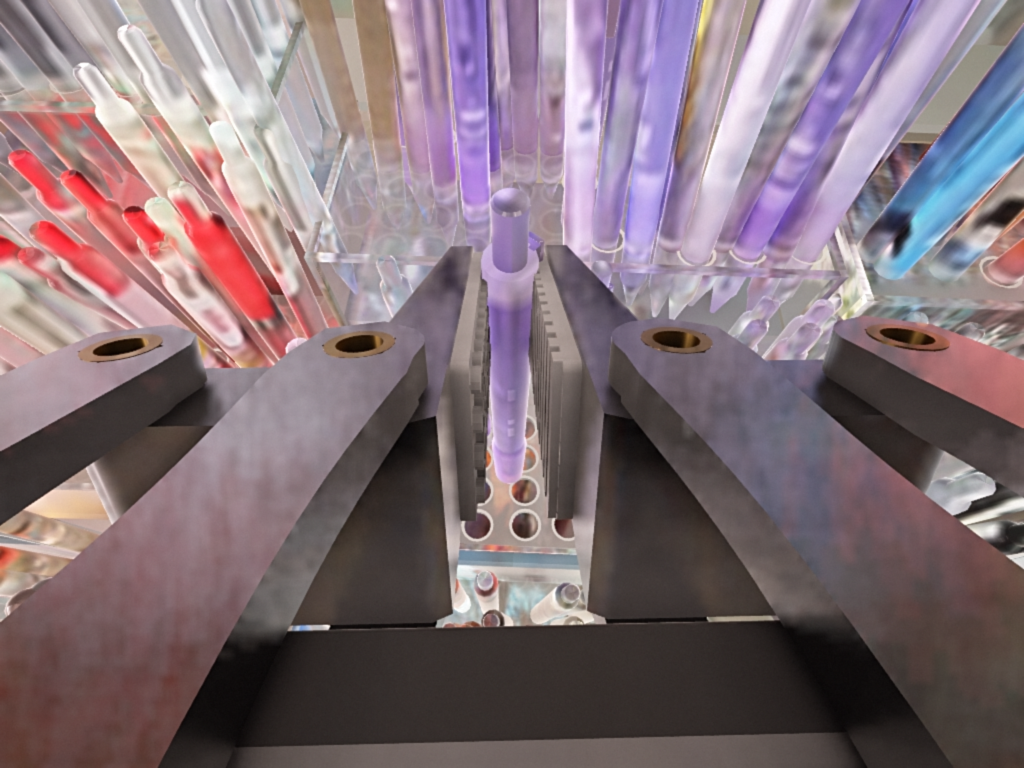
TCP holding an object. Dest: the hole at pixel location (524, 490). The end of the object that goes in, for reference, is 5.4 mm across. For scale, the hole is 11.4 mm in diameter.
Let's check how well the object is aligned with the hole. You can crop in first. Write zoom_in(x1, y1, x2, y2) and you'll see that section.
zoom_in(470, 440, 570, 540)
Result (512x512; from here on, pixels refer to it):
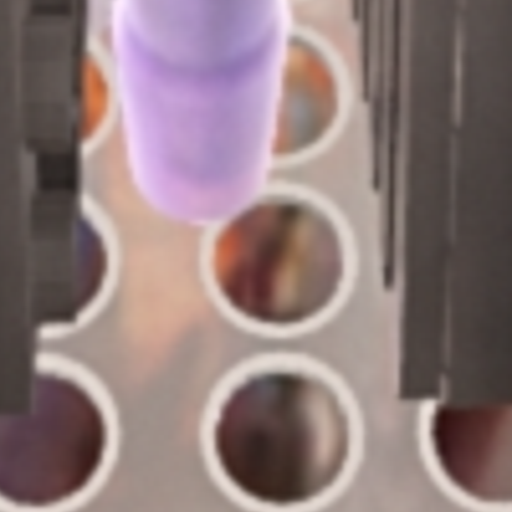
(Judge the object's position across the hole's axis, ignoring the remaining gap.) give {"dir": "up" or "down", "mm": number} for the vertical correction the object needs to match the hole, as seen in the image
{"dir": "up", "mm": 2.8}
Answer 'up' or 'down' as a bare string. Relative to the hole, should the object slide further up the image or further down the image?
up
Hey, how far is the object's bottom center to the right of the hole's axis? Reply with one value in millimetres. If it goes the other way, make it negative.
-6.9
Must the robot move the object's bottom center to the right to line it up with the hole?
Yes
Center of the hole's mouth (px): [278, 258]
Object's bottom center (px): [200, 216]
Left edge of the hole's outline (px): [211, 257]
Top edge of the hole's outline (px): [277, 192]
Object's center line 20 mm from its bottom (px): [200, 136]
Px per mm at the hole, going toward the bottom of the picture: 11.4
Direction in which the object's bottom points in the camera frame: [-0.01, 0.46, 0.89]
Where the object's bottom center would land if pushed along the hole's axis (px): [198, 290]
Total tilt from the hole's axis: 0°
